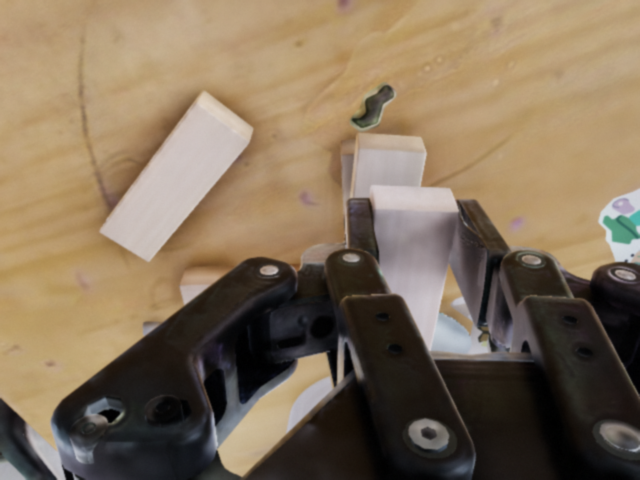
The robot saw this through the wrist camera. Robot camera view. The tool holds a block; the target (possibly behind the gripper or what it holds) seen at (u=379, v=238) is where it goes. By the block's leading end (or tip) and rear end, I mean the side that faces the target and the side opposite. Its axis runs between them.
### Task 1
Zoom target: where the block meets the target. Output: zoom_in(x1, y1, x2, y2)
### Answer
zoom_in(170, 30, 540, 400)
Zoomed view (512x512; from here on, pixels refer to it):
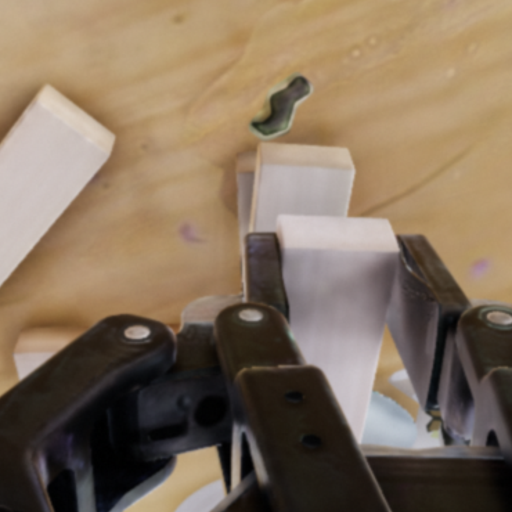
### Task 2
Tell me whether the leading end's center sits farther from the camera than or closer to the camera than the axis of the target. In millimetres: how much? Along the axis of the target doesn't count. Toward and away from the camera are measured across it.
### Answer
Closer, 2.2 mm
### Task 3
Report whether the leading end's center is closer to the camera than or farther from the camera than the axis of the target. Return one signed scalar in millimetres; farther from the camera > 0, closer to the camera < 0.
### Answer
-2.2
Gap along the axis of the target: 31.2 mm
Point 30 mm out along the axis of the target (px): (298, 355)
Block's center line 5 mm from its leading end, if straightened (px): (315, 363)
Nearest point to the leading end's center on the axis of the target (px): (298, 359)
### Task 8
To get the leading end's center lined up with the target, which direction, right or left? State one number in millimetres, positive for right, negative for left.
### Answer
-3.8
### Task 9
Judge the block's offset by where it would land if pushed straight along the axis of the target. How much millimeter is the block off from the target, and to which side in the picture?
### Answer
3.8 mm to the right
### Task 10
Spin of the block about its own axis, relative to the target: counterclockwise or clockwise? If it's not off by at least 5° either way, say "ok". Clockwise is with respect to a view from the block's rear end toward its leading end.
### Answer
ok
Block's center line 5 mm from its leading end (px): (315, 363)
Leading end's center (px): (313, 350)
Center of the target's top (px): (289, 289)
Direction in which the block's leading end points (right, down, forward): [0.01, -0.56, 0.83]
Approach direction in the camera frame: [0.02, -0.56, 0.83]
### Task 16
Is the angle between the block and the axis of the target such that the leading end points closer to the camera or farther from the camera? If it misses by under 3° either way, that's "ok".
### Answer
ok
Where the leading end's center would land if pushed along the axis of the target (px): (302, 280)
